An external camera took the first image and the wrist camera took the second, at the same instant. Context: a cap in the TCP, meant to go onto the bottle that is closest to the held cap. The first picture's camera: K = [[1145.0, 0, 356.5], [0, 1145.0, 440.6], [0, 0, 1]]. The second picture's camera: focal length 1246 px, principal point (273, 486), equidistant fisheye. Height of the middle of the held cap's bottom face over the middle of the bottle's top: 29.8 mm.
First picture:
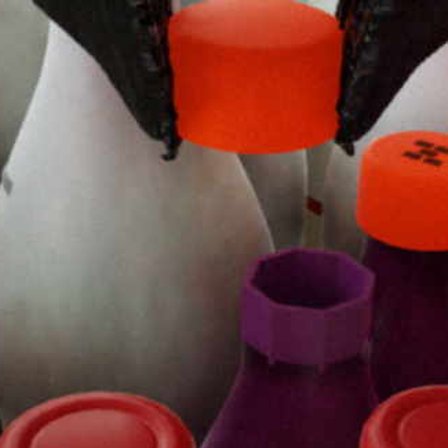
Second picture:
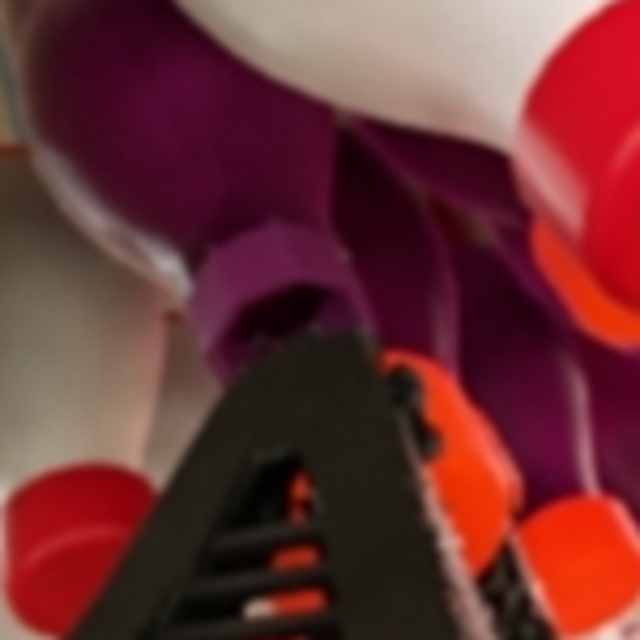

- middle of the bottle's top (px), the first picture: (309, 278)
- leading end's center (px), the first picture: (255, 116)
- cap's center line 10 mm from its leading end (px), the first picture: (255, 57)
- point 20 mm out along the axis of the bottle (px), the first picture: (313, 176)
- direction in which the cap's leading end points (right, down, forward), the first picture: [-0.05, 0.79, 0.61]
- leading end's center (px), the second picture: (344, 453)
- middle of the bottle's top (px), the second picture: (292, 342)
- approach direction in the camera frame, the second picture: [-0.30, -0.72, 0.63]
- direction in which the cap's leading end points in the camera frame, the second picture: [-0.29, -0.72, 0.64]
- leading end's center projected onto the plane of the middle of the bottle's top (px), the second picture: (268, 294)
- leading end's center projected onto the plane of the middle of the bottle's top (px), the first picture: (254, 272)
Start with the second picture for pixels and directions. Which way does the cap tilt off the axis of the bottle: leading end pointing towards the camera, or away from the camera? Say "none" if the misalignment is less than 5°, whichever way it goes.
none
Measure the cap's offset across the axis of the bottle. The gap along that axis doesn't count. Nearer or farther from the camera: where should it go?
farther
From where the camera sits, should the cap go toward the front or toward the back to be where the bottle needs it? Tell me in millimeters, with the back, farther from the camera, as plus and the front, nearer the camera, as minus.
+10 mm
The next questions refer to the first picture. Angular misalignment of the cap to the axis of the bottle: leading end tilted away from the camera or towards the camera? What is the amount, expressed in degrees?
0°
